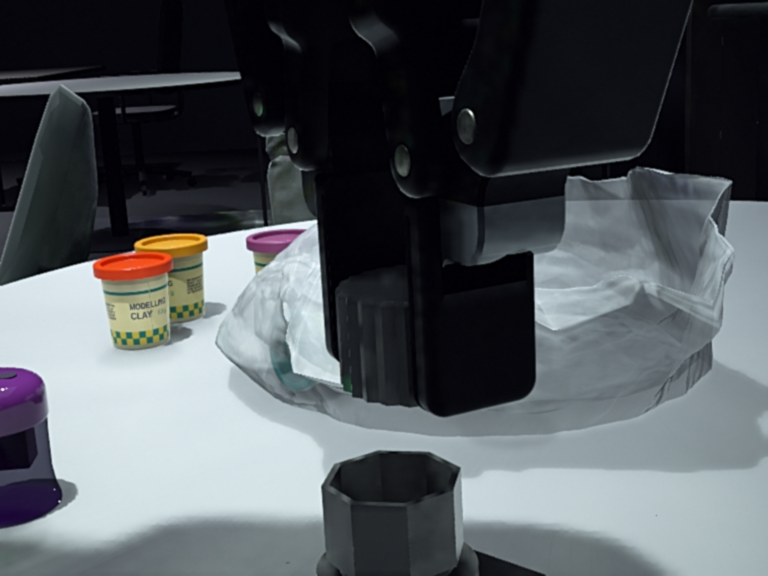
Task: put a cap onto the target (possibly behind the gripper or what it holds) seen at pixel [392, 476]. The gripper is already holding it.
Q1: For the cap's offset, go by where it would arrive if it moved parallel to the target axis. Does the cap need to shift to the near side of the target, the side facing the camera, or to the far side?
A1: far
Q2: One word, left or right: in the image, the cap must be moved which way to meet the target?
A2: left
